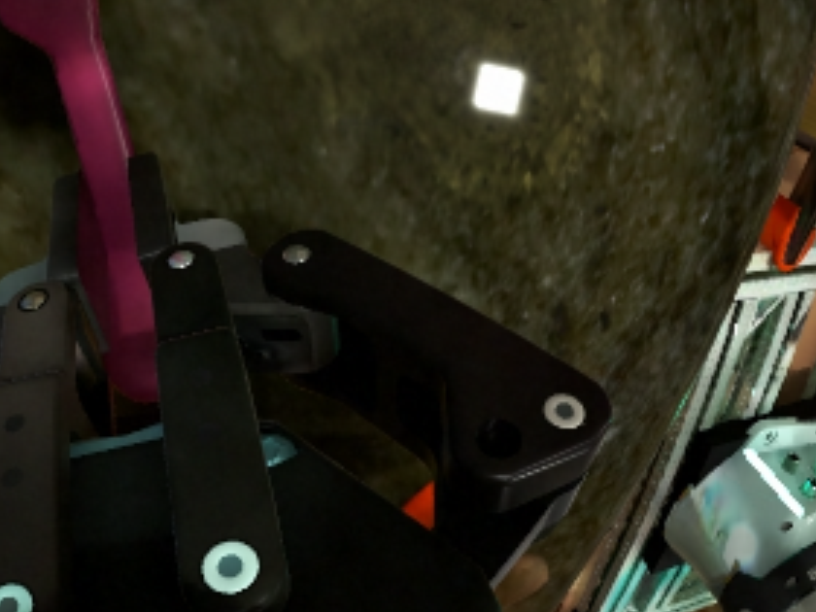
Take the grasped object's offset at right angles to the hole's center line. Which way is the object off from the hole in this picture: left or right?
right
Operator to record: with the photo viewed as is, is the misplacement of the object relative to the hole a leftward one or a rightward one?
Rightward
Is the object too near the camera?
No
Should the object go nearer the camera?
Yes
